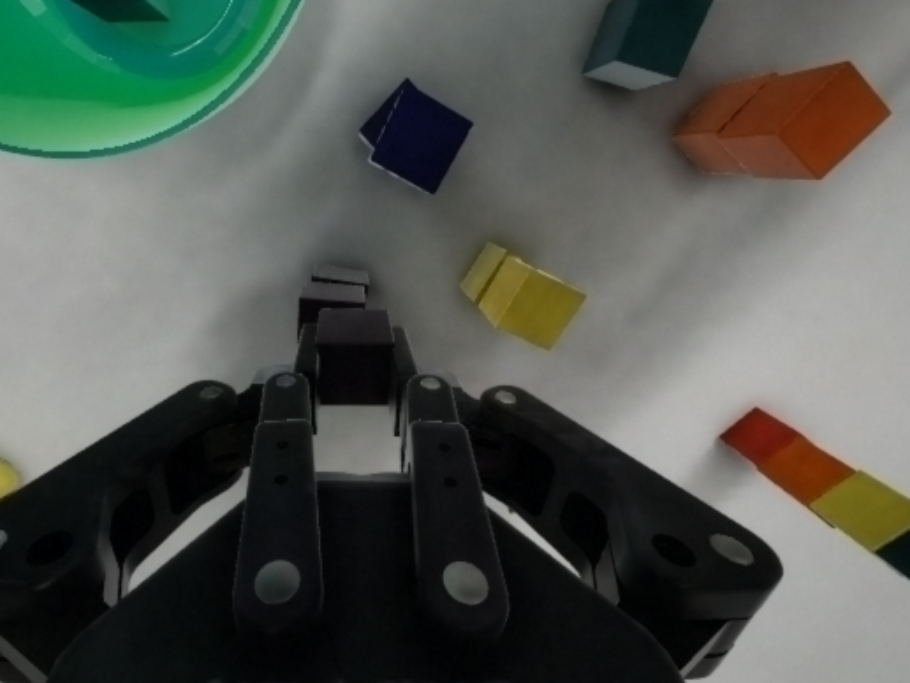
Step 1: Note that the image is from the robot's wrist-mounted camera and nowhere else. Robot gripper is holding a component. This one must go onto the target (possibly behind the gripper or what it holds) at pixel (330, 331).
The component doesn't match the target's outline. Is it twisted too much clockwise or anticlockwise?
anticlockwise
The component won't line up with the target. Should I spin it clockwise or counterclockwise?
Spin it 4° clockwise.
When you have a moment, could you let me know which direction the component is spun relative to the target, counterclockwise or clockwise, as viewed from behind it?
Counterclockwise
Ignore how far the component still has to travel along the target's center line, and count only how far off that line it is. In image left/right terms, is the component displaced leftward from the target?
No
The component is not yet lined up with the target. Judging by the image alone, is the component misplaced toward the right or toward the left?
Toward the right
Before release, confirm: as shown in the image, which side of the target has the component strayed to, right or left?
Right
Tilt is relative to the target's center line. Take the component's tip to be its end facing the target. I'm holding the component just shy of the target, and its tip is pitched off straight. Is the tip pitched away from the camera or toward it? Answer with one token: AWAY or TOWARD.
TOWARD
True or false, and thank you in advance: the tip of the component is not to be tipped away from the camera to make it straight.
False
